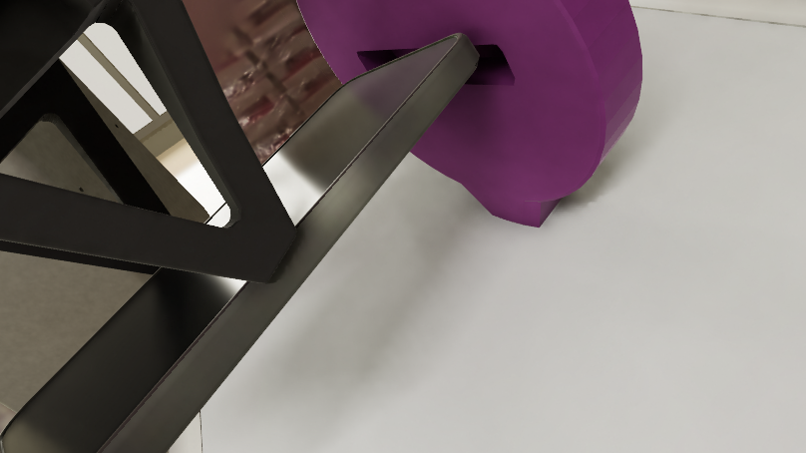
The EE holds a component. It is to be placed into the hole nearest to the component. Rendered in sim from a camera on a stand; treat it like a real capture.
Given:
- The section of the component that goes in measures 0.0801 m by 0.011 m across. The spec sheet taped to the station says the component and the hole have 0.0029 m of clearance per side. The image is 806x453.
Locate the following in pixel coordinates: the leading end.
(409, 66)

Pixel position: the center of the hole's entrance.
(425, 66)

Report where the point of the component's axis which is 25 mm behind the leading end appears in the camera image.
(372, 106)

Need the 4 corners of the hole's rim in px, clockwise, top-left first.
(354, 51), (498, 43), (518, 85), (374, 82)

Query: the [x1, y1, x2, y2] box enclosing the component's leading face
[353, 28, 480, 95]

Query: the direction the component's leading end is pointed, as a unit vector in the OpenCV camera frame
[0.53, -0.68, 0.50]

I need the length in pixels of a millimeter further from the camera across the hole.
1.3

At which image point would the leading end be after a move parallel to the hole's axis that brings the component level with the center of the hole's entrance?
(420, 56)

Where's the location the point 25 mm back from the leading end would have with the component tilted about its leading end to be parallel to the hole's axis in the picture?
(366, 108)

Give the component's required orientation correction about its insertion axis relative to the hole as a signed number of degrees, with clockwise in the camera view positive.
10°

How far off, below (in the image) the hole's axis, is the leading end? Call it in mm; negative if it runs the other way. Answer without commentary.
-4

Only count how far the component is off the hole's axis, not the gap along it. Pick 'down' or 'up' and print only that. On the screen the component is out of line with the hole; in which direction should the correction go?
down

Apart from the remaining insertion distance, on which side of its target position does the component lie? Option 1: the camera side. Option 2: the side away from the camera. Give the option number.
1

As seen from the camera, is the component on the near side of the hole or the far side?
near

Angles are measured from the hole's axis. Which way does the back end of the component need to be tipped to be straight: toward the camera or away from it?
The back end needs to be tipped away from the camera.

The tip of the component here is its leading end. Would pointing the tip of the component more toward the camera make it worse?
No
